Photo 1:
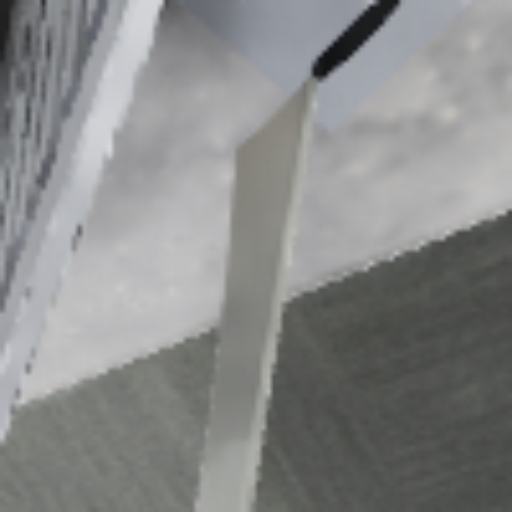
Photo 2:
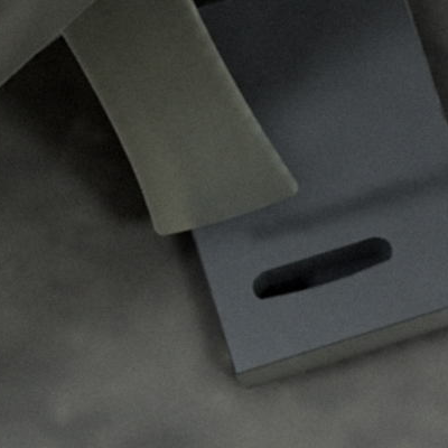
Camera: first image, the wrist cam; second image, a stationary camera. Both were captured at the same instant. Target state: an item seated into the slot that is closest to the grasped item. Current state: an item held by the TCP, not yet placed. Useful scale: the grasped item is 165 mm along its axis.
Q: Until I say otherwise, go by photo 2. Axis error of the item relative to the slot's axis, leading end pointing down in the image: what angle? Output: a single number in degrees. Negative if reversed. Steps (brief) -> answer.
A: Leading end at (227, 209)
50 mm back along its center line: (171, 112)
If it were straight, that would be at (174, 95)
The difference has a component of 17.1 px down in the image
At about 13.18 px/mm, that's 17.1 / 13.18 = 1.3 mm
Its rear end leans asin(1.3 / 50) = 1° that way, so its leading end points up in the image
Answer: -1
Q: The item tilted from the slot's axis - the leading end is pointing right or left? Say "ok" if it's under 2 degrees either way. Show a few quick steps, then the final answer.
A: Leading end at (227, 209)
50 mm back along its center line: (171, 112)
If it were straight, that would be at (174, 95)
The difference has a component of 2.8 px left
At about 13.58 px/mm, that's 2.8 / 13.58 = 0.2 mm
Its rear end leans asin(0.2 / 50) = 0° that way
Answer: ok
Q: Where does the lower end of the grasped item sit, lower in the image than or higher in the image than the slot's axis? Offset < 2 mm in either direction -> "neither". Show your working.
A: Leading end at (227, 209), slot at (322, 268)
Gap along the axis ≈ 15.9 mm
Pushed straight in, it lands at (239, 234)
Its miss has a component of 33.5 px up in the image
Scale that way ≈ 9.43 px/mm
Offset = 33.5 / 9.43 = 3.6 mm
Answer: higher
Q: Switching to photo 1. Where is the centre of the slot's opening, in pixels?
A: (355, 36)
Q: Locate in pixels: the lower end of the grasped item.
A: (276, 116)
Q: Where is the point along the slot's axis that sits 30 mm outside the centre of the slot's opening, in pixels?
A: (347, 170)
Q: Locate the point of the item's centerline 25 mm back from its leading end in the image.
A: (267, 238)
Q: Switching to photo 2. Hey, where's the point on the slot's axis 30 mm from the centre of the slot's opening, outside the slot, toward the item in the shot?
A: (311, 222)
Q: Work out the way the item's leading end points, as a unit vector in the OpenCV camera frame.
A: [-0.05, 0.16, 0.99]
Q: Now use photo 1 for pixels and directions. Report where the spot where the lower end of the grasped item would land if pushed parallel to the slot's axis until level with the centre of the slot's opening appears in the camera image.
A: (283, 48)
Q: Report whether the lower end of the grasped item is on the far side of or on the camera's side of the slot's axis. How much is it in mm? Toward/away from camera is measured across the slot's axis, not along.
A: 1.3 mm to the far side
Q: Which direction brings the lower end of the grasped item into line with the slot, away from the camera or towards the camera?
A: towards
